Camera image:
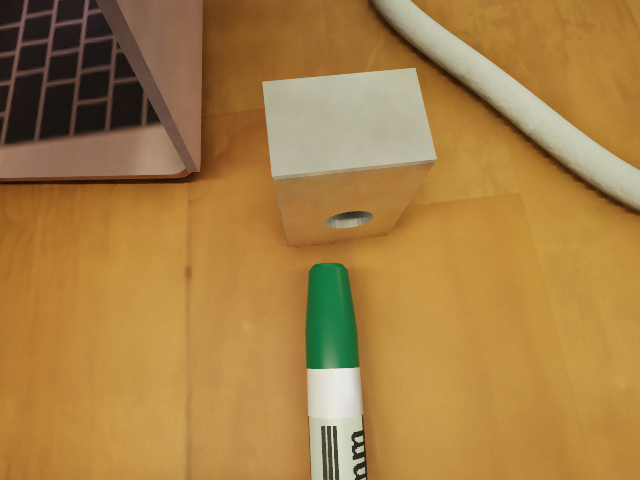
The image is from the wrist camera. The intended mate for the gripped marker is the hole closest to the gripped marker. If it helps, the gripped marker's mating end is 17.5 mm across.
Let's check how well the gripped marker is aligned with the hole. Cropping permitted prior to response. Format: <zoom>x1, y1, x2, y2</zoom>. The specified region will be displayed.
<zoom>130, 120, 460, 450</zoom>
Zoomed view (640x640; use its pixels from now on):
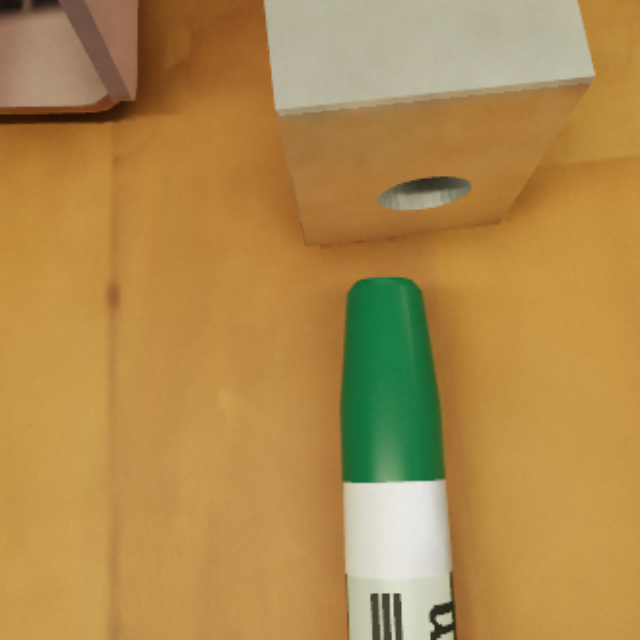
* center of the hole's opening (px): (424, 194)
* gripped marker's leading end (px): (384, 283)
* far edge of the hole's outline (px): (425, 208)
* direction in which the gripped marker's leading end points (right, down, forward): [-0.03, -0.96, 0.28]
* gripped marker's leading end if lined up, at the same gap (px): (438, 281)
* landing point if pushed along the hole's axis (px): (371, 193)
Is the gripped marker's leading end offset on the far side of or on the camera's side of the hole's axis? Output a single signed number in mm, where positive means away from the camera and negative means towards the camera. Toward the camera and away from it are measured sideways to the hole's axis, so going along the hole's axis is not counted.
-5
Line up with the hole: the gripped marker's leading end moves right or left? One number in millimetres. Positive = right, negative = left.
10
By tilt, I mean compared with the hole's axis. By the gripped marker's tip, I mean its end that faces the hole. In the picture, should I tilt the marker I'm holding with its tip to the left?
Yes
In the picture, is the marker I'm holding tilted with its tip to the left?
No
